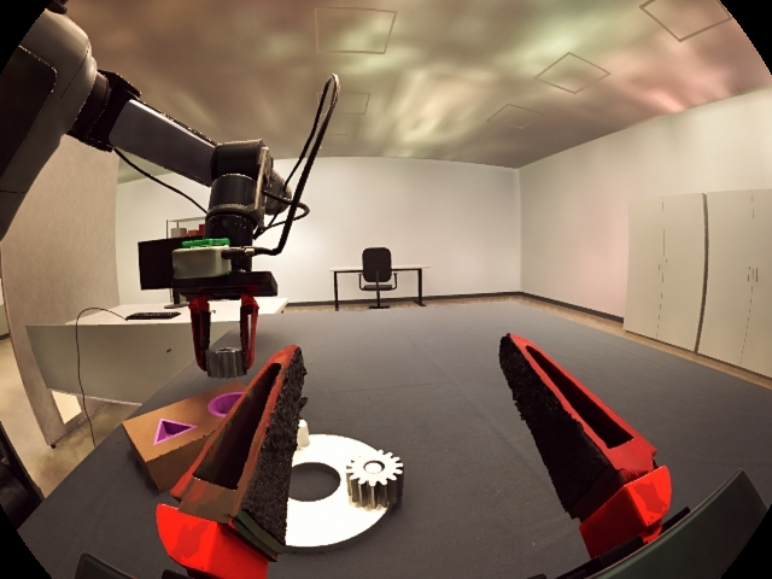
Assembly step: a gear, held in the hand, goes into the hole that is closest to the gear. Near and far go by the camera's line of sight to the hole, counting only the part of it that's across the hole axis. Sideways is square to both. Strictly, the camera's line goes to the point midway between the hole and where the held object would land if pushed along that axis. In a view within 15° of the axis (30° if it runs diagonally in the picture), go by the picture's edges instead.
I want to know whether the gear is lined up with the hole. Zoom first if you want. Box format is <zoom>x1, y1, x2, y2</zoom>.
<zoom>180, 330, 310, 460</zoom>
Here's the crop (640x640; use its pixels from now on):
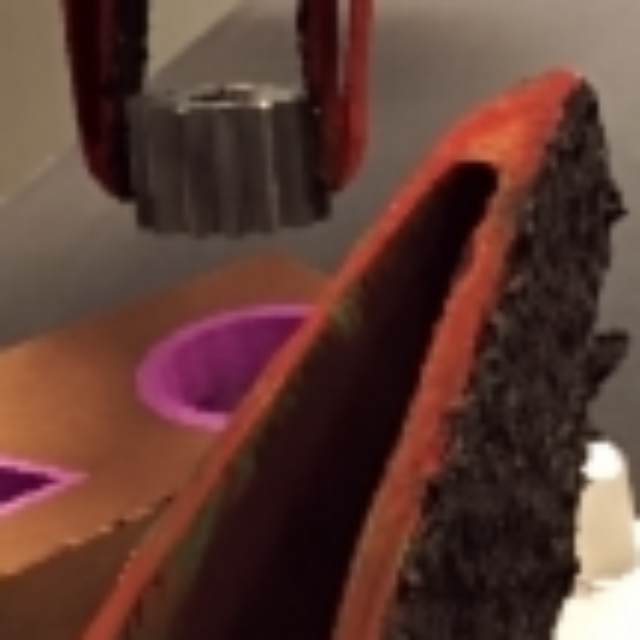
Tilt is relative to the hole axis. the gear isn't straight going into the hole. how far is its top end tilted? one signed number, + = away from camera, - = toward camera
+10°
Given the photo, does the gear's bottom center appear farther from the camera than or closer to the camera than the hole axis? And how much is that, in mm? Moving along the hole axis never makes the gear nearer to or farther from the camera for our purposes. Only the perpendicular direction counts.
Hard to tell from this view: somewhere between 2.0 mm closer and 10.0 mm farther. A closer look or another angle would help.
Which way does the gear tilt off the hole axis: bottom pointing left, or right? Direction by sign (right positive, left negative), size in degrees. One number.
-5
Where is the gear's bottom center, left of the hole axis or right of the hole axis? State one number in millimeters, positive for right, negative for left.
+0.4
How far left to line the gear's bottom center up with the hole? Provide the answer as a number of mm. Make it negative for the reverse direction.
+0.4
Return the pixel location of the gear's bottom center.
(233, 218)
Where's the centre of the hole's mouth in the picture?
(260, 361)
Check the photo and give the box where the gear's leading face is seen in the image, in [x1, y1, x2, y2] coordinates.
[136, 199, 330, 239]
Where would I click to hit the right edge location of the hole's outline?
(362, 344)
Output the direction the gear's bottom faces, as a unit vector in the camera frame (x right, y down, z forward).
[0.04, 1.00, -0.06]
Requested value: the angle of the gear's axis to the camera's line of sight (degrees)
79°
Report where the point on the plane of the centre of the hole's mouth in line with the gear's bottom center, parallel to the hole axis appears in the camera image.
(262, 361)
